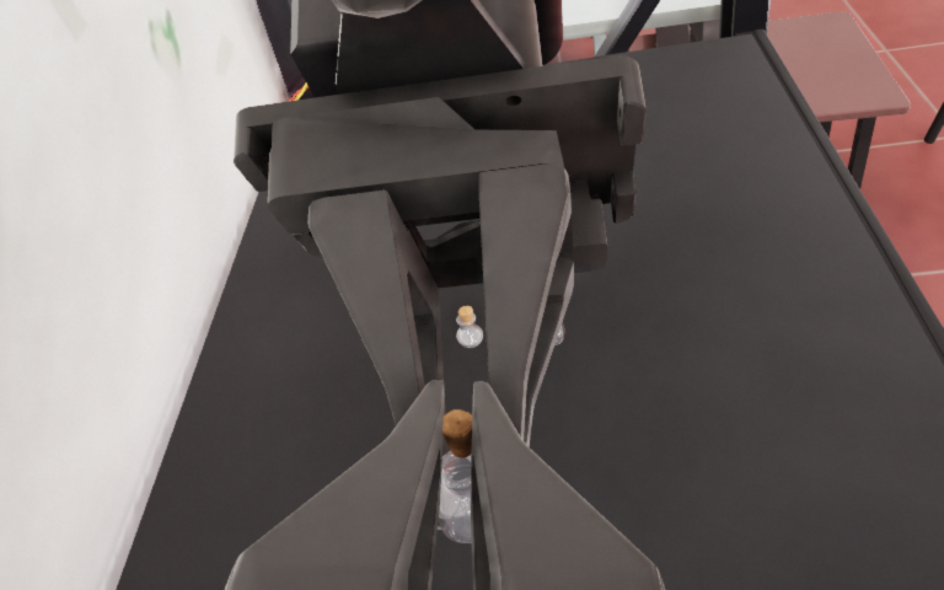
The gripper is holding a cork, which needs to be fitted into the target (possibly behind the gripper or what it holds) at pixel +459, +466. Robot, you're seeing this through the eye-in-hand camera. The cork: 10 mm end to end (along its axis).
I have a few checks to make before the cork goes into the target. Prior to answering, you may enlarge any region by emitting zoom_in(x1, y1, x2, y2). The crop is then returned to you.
zoom_in(400, 380, 530, 510)
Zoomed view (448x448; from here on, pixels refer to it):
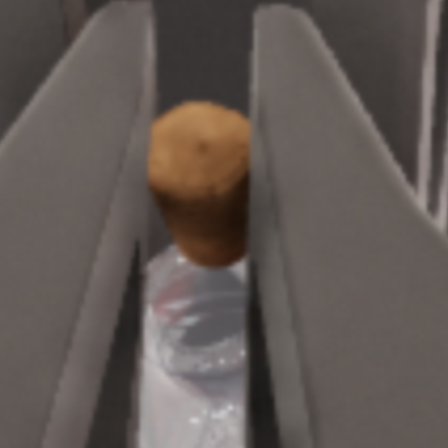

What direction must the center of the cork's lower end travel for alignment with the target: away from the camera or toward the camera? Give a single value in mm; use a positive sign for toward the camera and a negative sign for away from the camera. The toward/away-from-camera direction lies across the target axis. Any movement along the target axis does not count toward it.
+2.5

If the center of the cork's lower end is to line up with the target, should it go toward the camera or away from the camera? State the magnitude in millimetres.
Toward, 2.5 mm

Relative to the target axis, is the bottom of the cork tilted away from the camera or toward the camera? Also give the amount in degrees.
Toward, 0.5°

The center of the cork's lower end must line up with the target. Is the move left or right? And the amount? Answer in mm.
Left, 1.9 mm

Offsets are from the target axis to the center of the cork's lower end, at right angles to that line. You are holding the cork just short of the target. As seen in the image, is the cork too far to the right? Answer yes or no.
Yes

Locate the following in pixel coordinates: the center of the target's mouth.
[205, 297]

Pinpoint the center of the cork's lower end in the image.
[220, 241]

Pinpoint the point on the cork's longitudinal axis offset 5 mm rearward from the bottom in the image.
[207, 194]

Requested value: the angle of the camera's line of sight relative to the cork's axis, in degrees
37.3°

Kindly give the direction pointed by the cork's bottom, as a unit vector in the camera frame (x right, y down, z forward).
[0.15, 0.73, 0.67]

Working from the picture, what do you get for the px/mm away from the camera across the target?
12.8

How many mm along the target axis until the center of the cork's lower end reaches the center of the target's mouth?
1.9 mm

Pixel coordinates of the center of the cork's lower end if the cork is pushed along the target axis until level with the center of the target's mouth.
[225, 258]
